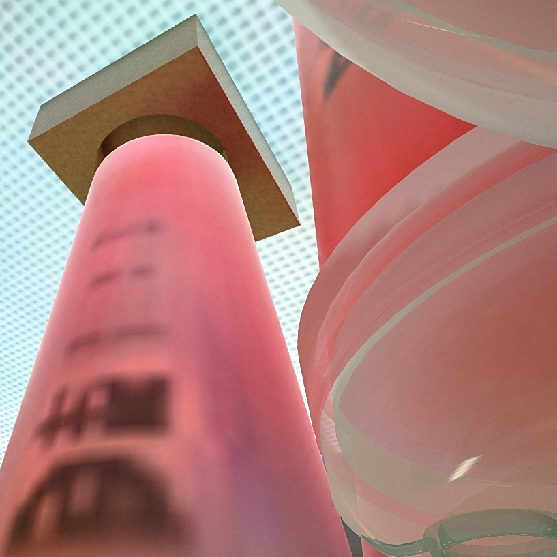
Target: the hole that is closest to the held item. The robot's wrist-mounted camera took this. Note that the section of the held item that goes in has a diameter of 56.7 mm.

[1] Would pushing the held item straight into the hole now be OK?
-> Not yet. Move the held item 1.5 mm left and 17.9 mm away from the camera. Then slide it straight in.
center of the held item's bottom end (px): (163,193)
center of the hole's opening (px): (160,172)
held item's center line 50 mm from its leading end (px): (162,296)
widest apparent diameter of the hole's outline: 134 px
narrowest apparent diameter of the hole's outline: 108 px

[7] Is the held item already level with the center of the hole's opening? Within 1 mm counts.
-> no
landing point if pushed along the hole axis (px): (165,138)
